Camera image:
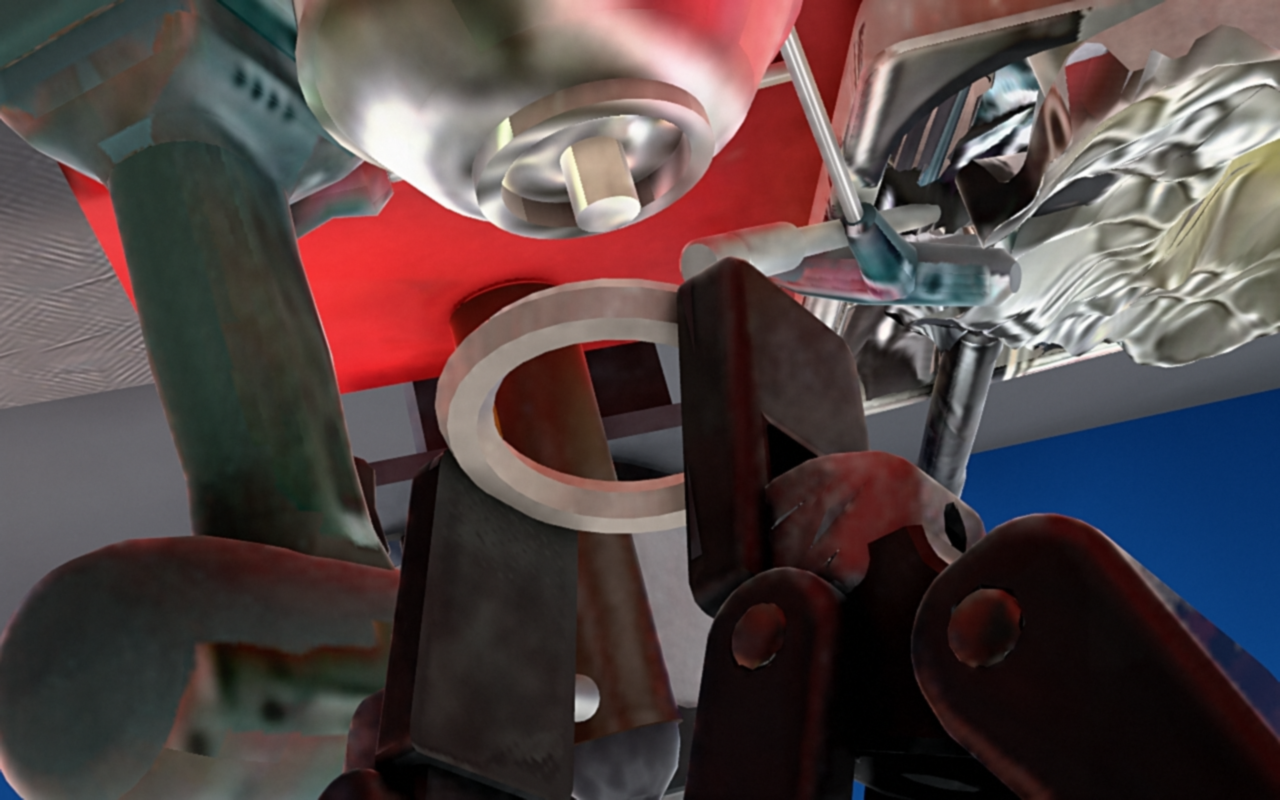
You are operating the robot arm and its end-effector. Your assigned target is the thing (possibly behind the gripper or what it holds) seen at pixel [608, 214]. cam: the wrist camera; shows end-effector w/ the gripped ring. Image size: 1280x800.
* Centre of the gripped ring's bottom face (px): x=620, y=399
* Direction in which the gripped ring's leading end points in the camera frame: [0.00, -0.76, 0.64]
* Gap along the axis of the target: 23.6 mm
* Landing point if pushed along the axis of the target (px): x=572, y=222
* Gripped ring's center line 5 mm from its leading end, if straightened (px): x=631, y=439

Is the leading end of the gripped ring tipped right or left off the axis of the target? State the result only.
Right

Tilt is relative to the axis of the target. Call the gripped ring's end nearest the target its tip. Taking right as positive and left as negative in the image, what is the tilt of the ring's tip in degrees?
12°

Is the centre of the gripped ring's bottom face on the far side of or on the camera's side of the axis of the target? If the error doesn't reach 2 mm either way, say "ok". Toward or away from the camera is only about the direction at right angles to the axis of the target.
ok

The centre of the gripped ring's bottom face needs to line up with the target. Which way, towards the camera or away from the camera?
Away

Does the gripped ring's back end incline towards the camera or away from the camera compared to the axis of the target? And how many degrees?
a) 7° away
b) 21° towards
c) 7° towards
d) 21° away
b

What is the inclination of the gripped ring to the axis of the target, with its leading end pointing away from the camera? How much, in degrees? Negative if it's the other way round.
21
